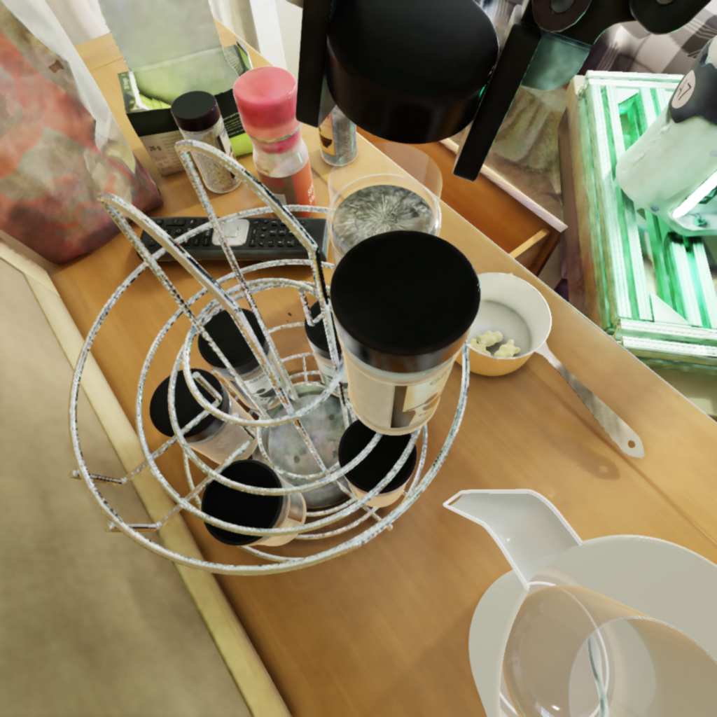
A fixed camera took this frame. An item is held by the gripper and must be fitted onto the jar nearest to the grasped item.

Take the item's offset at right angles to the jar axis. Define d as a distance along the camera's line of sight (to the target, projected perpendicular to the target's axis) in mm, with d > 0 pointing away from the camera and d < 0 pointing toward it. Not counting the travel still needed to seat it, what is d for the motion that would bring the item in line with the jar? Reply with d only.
-4.8
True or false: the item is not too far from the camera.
False
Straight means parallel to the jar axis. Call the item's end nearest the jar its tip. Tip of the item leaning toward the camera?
No
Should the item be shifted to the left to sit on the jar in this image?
Yes
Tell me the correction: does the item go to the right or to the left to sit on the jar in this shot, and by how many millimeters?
To the left, 4.9 millimeters
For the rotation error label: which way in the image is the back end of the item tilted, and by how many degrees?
Right, 7.9°
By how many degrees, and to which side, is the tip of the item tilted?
7.9° to the left
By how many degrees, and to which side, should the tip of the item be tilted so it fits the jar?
7.9° to the right
